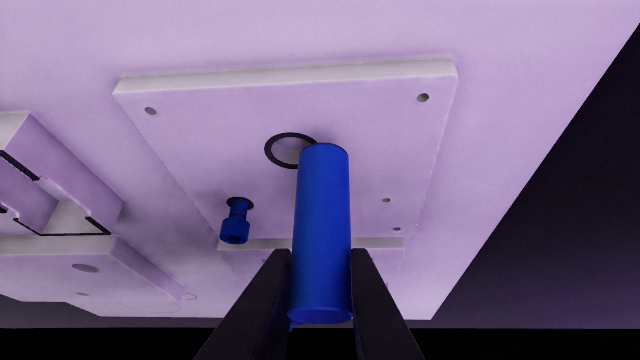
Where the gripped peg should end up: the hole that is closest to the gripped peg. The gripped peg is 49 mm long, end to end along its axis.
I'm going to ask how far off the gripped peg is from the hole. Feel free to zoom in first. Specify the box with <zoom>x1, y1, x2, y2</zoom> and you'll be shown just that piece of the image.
<zoom>190, 20, 530, 360</zoom>
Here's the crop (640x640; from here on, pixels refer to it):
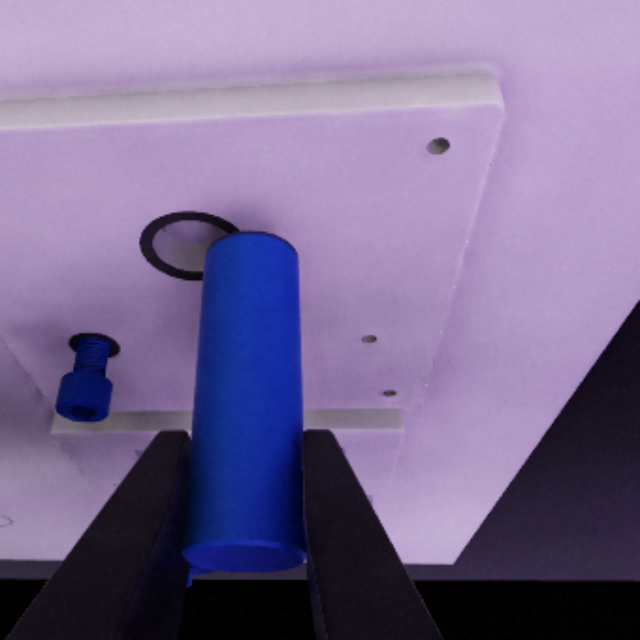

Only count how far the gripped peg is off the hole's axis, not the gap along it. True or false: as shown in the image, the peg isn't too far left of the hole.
True

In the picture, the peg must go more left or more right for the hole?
More left

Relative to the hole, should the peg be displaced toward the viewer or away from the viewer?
Away from the viewer

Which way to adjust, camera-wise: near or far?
Far.

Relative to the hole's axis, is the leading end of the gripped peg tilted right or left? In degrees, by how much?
0°
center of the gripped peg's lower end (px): (251, 259)
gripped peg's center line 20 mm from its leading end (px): (249, 361)
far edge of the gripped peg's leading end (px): (247, 286)
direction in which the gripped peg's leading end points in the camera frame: [0.02, -0.82, 0.57]
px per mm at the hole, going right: 4.9
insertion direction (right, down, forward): [0.03, -0.82, 0.57]
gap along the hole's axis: 14.8 mm
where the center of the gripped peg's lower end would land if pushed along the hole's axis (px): (253, 196)
